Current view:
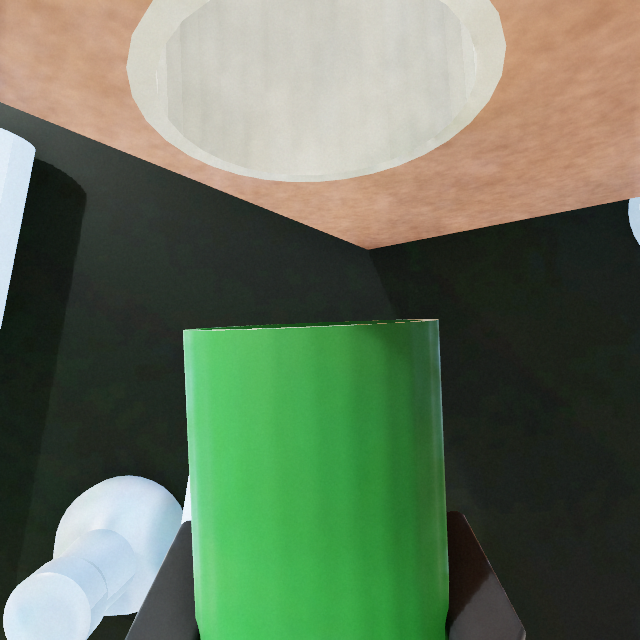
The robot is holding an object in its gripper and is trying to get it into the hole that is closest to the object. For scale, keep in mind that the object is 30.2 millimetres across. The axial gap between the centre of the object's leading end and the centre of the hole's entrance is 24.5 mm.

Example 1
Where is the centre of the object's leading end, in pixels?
[311, 324]
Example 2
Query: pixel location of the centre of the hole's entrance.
[317, 110]
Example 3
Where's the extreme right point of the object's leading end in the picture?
[433, 319]
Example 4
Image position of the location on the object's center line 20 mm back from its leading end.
[318, 484]
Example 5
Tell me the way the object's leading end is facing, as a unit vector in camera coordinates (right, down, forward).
[-0.04, -1.00, -0.01]
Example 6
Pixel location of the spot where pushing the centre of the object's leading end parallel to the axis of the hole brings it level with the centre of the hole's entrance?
[301, 134]
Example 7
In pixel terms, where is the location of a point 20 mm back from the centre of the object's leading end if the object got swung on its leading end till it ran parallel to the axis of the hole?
[320, 488]
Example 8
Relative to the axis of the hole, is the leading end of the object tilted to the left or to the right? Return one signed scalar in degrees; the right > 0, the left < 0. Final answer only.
1
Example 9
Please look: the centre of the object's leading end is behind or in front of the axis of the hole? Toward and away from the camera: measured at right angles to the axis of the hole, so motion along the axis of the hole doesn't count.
Behind
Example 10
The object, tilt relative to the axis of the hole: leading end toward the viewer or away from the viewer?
Toward
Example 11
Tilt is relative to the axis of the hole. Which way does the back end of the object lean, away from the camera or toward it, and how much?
Away from the camera, 4 degrees.
